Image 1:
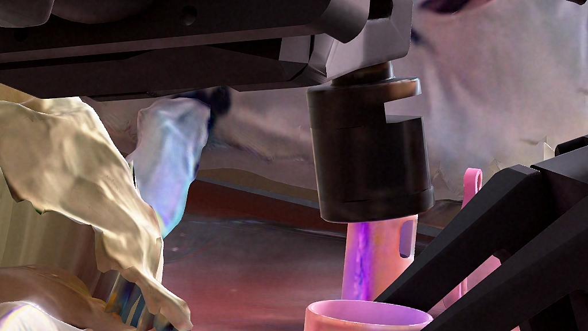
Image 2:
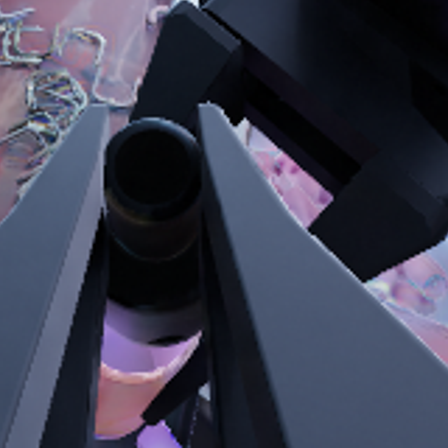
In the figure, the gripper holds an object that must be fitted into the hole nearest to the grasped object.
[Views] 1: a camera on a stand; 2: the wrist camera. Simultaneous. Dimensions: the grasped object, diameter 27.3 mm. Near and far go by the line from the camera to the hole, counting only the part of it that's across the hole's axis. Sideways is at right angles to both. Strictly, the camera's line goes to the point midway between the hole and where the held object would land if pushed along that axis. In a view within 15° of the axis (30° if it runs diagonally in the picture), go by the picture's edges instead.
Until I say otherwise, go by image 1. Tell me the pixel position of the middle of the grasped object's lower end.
[378, 213]
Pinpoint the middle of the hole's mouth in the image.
[370, 312]
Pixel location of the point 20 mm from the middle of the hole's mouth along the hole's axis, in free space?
[377, 230]
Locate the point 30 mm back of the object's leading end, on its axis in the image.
[363, 87]
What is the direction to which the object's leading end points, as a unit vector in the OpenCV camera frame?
[0.12, 0.99, 0.11]
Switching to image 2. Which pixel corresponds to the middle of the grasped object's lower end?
[156, 268]
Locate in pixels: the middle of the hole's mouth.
[135, 301]
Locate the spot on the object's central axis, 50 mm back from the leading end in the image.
[152, 173]
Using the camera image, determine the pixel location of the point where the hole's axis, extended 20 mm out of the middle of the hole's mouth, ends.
[149, 266]
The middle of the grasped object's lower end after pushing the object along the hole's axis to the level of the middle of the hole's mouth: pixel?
[138, 310]
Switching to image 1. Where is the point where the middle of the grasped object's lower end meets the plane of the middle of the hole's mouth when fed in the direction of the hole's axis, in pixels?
[369, 314]
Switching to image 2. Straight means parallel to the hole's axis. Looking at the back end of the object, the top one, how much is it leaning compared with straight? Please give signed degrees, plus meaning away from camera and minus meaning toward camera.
-10°
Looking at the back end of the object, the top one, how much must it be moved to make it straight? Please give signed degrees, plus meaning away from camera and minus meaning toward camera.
+10°
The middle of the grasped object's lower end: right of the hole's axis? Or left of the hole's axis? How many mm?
Right, 1.4 mm
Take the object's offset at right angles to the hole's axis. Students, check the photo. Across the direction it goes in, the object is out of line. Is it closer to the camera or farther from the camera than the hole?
Closer
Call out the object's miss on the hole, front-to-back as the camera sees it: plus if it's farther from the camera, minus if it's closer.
-1.5 mm
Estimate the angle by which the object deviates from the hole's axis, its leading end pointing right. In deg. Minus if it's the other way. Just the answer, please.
6
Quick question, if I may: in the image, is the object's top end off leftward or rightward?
It is off 6° leftward.
